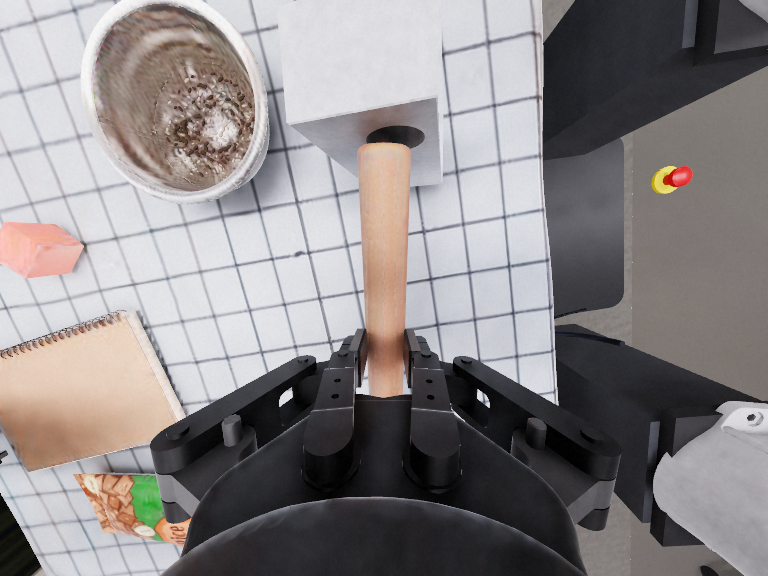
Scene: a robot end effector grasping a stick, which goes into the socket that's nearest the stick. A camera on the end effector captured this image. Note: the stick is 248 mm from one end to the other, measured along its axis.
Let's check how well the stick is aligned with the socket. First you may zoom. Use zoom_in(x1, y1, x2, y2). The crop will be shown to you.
zoom_in(240, 100, 510, 370)
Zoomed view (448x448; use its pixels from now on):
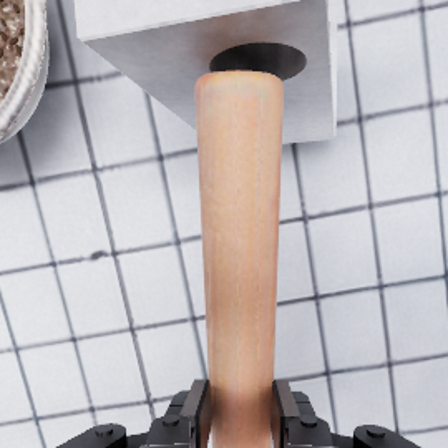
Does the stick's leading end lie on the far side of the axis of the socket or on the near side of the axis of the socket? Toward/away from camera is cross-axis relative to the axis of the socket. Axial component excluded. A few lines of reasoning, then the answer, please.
Leading end at (238, 75), socket at (257, 66)
Gap along the axis ≈ 4.5 mm
Pushed straight in, it lands at (238, 59)
Its miss has a component of 7.8 px to the near side
Scale that way ≈ 1.57 px/mm
Offset = 7.8 / 1.57 = 5.0 mm
Final answer: Near side
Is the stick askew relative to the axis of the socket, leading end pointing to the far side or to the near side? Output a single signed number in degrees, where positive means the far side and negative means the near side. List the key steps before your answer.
If it were straight, the stick would be seen about 68° from end-on
It's seen about 81° from end-on
Its rear end leans 81 - 68 = 13° to the far side, so its leading end points to the near side
Final answer: -13
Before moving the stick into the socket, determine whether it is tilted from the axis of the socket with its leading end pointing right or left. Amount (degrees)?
Right, 1°
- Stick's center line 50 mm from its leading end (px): (239, 240)
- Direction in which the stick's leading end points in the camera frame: [-0.01, -0.92, -0.39]
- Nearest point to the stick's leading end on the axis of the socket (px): (257, 82)
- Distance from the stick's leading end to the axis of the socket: 7.7 mm
